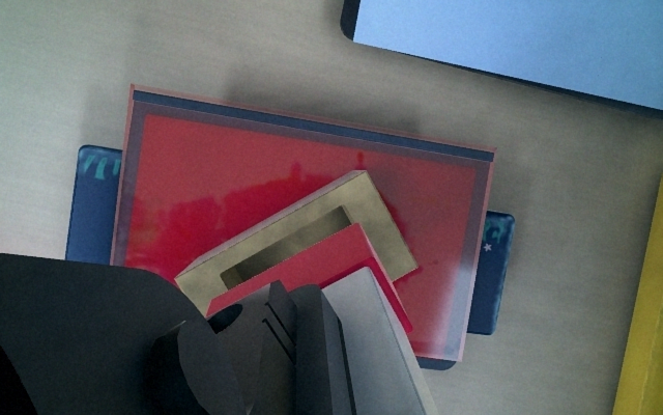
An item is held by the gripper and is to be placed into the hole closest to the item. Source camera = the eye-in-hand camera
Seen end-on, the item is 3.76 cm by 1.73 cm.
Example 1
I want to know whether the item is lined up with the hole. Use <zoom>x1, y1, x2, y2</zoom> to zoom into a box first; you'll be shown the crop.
<zoom>90, 90, 410, 410</zoom>
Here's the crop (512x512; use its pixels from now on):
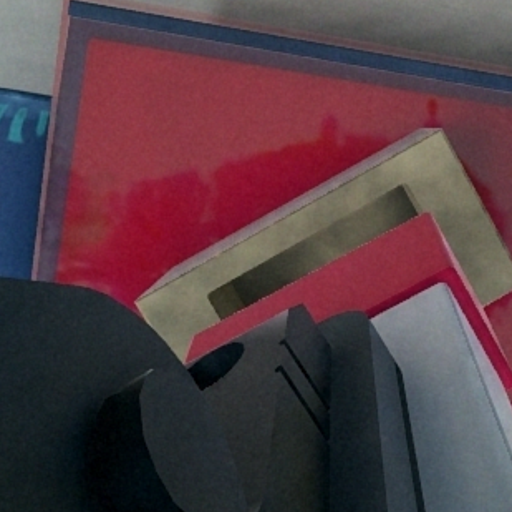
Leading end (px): (338, 322)
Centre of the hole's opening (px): (333, 285)
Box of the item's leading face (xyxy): [190, 208, 483, 428]
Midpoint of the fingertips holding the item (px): (339, 501)
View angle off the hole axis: 12 degrees
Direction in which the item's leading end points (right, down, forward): [-0.08, -0.28, 0.96]

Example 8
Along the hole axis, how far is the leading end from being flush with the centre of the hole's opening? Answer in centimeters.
Hard to tell when looking along the axis: probably 1.8 to 3.3 cm. A side view would help.
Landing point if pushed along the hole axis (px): (337, 286)

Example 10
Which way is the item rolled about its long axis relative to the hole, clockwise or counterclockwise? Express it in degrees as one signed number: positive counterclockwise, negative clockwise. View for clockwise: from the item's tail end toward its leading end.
0

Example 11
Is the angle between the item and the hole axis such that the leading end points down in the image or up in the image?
Up

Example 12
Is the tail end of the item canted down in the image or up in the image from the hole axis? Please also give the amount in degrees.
12 degrees down

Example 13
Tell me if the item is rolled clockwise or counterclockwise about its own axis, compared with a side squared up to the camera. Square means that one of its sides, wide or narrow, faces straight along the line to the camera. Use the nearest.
Counterclockwise
